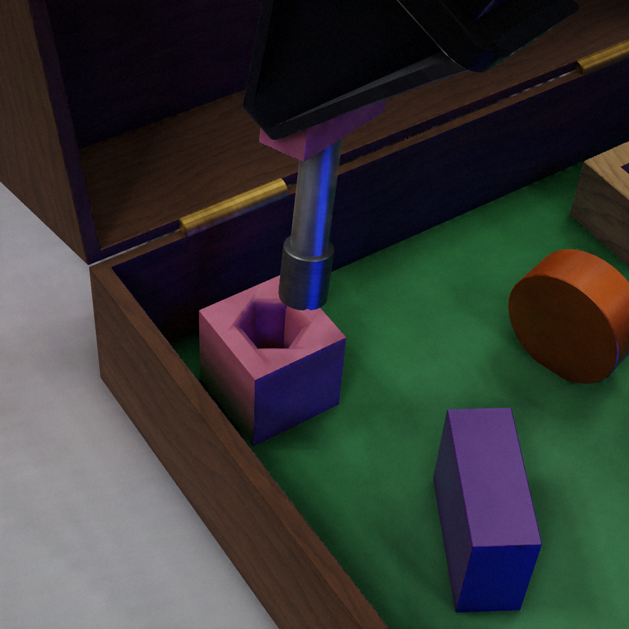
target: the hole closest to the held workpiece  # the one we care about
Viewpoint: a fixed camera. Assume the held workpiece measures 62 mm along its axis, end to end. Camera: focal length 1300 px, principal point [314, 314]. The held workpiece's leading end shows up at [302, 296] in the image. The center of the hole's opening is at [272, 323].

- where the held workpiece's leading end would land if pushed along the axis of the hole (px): [299, 344]
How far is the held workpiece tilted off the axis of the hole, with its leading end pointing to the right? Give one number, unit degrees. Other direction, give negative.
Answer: -3
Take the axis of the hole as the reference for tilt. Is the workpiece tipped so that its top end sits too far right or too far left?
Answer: right
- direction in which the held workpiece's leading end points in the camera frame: [-0.10, 0.80, 0.60]
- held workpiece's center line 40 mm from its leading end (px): [321, 143]
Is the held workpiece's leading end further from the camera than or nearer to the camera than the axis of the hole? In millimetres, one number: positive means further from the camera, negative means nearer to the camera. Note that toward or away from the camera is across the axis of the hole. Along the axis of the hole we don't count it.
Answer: -6
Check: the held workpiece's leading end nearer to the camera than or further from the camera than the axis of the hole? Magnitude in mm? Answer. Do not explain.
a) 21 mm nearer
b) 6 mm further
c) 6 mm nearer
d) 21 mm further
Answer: c
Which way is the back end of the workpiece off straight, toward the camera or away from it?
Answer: Away from the camera, by 10°.
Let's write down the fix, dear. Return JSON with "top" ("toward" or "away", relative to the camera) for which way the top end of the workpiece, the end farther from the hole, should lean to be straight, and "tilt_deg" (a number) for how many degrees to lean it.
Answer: {"top": "toward", "tilt_deg": 10}
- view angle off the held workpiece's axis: 54 deg
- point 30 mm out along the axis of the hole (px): [276, 233]
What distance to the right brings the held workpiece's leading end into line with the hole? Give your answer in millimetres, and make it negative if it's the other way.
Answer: -7
